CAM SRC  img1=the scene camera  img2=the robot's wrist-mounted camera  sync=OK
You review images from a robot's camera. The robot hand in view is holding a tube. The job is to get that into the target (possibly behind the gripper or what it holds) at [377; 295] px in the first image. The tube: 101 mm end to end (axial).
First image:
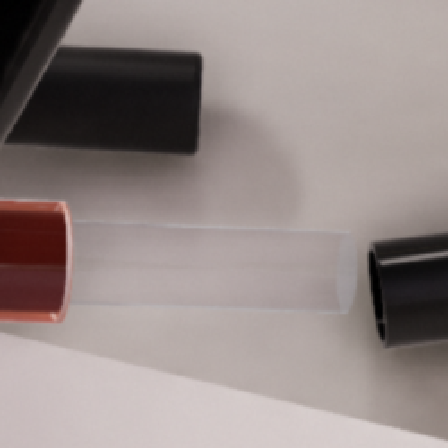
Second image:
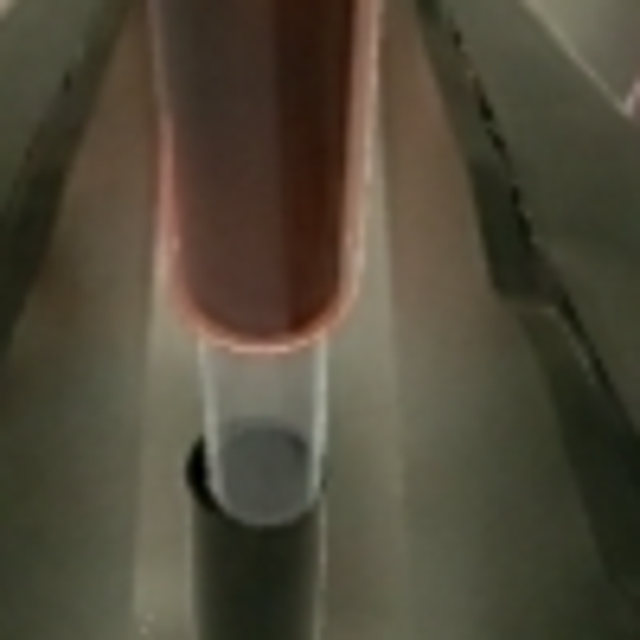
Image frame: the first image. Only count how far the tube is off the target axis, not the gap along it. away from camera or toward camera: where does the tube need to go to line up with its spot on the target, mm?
away from camera, 1.8 mm
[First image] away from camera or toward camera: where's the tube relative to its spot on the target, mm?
toward camera, 1.8 mm
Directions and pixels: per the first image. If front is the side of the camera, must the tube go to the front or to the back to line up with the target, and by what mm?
To the back, 1.8 mm.
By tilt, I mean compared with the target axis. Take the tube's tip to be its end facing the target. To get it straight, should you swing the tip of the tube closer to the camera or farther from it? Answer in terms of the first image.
closer
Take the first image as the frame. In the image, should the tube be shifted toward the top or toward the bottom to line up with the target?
Toward the bottom
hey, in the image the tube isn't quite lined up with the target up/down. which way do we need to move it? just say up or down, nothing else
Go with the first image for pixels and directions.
down
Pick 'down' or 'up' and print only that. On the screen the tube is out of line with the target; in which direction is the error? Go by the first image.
up
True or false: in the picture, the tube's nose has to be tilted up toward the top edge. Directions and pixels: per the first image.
True
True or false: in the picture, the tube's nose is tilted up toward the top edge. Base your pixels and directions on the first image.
False
